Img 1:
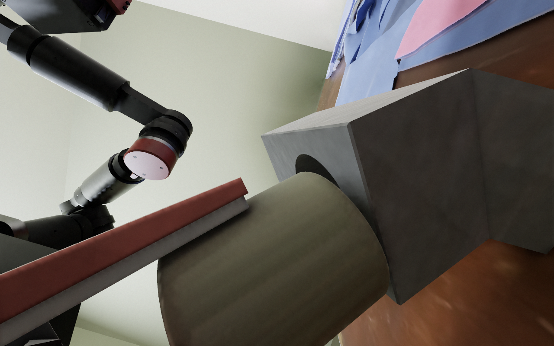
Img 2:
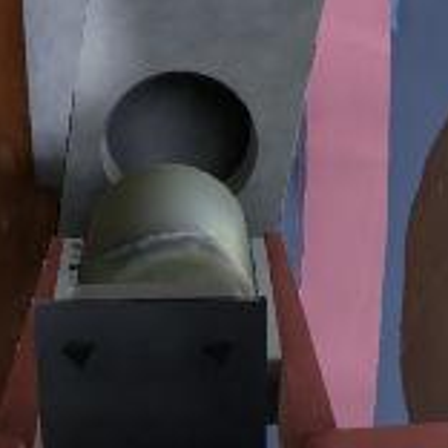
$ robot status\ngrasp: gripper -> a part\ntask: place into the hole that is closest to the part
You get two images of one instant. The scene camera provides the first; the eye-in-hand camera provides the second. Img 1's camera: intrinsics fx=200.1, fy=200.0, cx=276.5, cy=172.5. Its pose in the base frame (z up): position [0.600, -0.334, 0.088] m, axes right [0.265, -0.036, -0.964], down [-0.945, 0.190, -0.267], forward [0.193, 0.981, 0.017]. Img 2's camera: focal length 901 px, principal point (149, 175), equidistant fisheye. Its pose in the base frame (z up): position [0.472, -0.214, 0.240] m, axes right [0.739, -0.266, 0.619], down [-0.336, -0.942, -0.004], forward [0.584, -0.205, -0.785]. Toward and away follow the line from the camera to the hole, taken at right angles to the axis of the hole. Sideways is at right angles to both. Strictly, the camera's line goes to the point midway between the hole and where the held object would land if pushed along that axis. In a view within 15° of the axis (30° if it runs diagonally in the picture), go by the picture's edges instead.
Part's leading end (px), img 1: (333, 228)
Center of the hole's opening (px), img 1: (320, 199)
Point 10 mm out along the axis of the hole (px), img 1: (298, 210)
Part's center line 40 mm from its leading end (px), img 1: (202, 313)
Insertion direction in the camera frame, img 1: [0.88, -0.42, 0.22]
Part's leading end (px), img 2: (168, 233)
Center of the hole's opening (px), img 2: (179, 147)
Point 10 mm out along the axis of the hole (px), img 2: (180, 160)
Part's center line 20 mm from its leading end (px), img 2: (167, 272)
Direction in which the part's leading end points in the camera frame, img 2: [0.02, -0.38, 0.92]
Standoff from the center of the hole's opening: 7.5 mm
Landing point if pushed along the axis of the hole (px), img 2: (167, 221)
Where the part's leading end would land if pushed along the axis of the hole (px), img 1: (354, 216)

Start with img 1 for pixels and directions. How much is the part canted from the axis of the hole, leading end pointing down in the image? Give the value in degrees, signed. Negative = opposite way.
-2.0

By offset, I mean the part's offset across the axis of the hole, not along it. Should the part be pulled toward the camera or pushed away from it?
pushed

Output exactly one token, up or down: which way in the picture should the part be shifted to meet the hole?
up

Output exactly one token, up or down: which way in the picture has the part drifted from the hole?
down

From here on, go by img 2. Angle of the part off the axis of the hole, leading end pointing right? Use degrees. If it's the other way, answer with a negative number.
0.9

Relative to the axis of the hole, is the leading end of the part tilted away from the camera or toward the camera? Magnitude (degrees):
Toward, 3.4°

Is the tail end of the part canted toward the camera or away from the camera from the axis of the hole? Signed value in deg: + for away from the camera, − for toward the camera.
3.4
